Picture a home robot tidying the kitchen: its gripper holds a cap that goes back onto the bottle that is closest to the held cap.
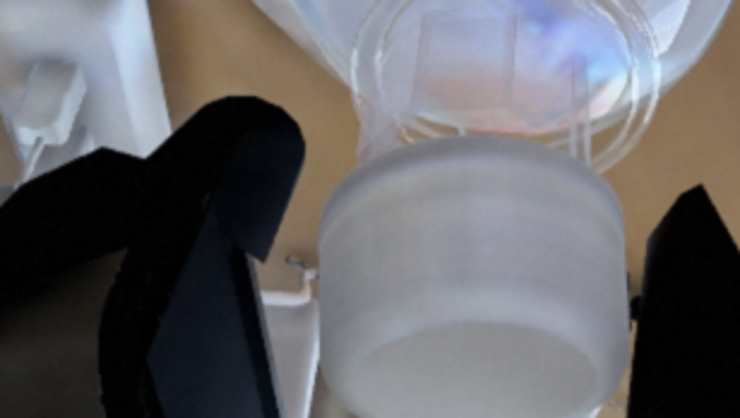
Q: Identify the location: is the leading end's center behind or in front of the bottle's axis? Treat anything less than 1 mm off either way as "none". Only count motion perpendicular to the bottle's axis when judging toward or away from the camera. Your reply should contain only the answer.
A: none
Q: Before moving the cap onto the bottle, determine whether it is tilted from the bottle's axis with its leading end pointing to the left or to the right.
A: Left
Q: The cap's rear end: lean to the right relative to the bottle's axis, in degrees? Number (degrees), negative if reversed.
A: +5
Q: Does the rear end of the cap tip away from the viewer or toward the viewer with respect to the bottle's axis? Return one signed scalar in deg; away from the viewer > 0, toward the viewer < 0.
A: +9
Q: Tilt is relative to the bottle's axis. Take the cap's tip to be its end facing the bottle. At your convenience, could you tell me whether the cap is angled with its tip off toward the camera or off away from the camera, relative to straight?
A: Toward
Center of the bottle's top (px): x=473, y=186
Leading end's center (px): x=471, y=227
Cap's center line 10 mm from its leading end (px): x=473, y=314
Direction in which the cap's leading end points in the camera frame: [-0.02, -0.90, 0.44]
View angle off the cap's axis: 56 degrees
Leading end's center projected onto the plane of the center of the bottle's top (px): x=474, y=185
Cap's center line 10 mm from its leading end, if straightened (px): x=464, y=304
